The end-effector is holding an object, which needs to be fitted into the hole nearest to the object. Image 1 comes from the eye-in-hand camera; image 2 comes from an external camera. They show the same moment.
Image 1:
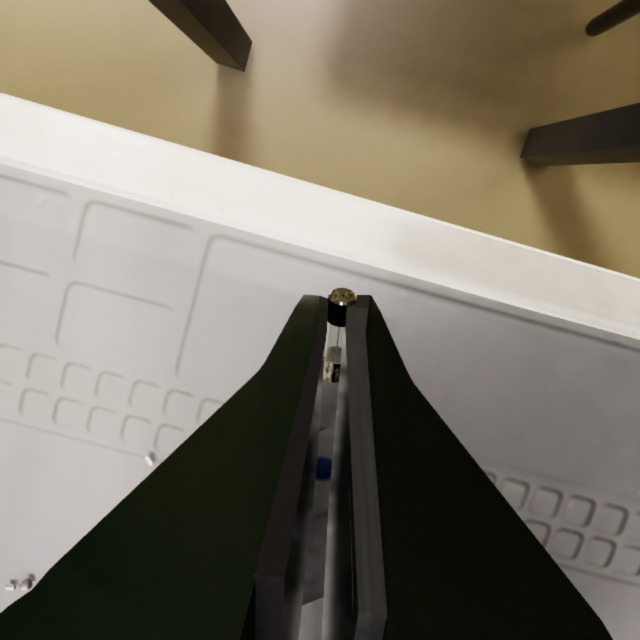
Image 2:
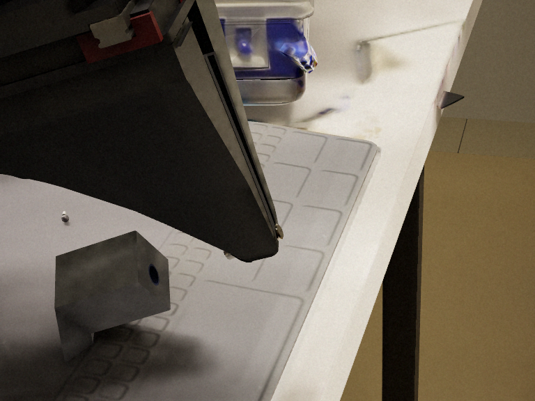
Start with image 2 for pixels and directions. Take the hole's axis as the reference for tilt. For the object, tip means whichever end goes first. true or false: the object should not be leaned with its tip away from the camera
true

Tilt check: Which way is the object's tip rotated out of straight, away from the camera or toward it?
The tip is rotated 2° away from the camera.

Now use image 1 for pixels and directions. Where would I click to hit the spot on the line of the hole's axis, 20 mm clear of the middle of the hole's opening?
[329, 399]

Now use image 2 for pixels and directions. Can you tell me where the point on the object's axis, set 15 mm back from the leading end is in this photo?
[267, 236]

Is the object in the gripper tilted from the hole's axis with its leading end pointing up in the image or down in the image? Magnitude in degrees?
Down, 4 degrees

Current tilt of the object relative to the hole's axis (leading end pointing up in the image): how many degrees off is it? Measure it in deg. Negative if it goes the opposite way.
-4

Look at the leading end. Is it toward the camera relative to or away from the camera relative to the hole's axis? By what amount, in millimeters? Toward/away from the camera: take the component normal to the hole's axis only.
Toward, 0.3 mm

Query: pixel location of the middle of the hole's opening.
[153, 274]

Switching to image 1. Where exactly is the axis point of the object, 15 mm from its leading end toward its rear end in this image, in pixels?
[340, 314]

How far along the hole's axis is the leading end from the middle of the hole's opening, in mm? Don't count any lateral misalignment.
26.2 mm

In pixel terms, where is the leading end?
[333, 374]

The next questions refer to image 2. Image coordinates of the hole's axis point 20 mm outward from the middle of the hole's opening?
[209, 257]

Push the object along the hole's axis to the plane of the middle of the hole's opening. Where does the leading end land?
[153, 275]

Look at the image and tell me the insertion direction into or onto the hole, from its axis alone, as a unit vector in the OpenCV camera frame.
[-0.91, 0.29, 0.28]

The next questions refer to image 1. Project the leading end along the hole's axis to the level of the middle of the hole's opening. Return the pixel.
[323, 468]

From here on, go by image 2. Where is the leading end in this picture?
[226, 252]

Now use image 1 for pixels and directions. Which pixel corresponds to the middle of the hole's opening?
[321, 468]
